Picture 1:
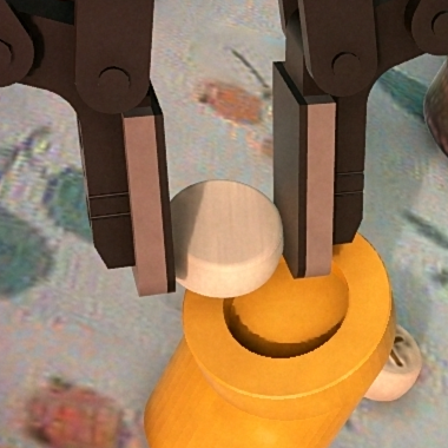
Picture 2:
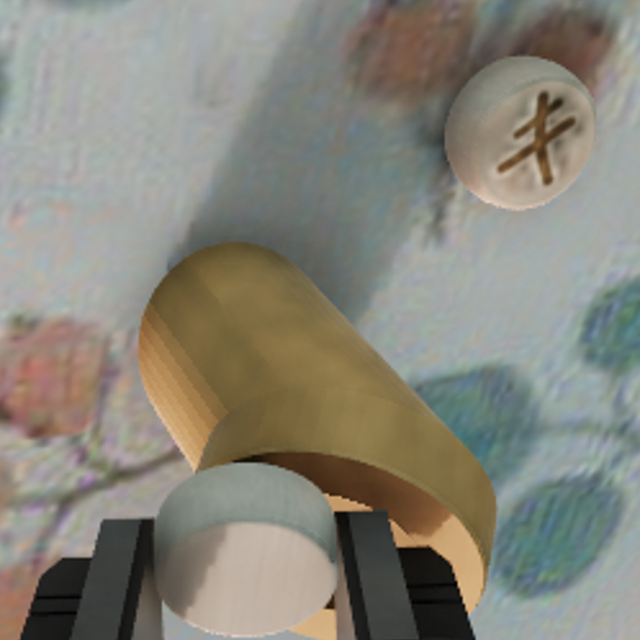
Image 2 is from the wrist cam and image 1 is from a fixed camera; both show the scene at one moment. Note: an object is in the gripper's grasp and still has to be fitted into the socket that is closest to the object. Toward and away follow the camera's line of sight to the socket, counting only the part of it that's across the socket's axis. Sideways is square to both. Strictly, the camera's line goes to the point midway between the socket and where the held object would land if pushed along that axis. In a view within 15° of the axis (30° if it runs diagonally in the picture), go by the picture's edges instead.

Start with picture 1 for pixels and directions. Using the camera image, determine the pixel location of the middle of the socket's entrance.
[286, 300]
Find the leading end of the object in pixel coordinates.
[220, 253]
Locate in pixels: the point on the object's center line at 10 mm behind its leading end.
[223, 221]
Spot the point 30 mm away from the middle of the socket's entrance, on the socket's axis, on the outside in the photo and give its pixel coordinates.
[258, 221]
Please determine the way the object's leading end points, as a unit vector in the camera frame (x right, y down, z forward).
[-0.18, 0.60, 0.78]
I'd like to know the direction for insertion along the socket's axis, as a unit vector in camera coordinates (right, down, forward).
[0.07, 0.49, 0.87]
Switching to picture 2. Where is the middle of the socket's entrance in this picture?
[330, 554]
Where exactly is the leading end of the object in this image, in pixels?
[245, 521]
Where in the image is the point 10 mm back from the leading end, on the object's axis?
[246, 581]
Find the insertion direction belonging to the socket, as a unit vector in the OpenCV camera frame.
[0.26, -0.66, 0.70]
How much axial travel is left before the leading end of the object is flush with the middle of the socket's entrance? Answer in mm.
5.6 mm
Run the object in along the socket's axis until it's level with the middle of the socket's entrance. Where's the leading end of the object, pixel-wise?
[255, 489]
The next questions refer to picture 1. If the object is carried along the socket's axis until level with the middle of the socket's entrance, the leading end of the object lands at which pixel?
[226, 267]
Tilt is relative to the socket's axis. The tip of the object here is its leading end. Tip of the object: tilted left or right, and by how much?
Left by 16°
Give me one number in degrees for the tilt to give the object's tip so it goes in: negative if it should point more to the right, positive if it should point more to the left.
-16°
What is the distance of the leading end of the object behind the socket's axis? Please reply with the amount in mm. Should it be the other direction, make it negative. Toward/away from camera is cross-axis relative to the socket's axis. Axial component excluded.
12.4
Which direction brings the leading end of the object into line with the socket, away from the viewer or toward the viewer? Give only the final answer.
Toward
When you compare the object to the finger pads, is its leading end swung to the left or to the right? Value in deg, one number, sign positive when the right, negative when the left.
-1
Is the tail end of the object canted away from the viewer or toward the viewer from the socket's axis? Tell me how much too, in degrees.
2° away
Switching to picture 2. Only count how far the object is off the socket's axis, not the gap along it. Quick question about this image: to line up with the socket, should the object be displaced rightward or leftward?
It should be displaced rightward.
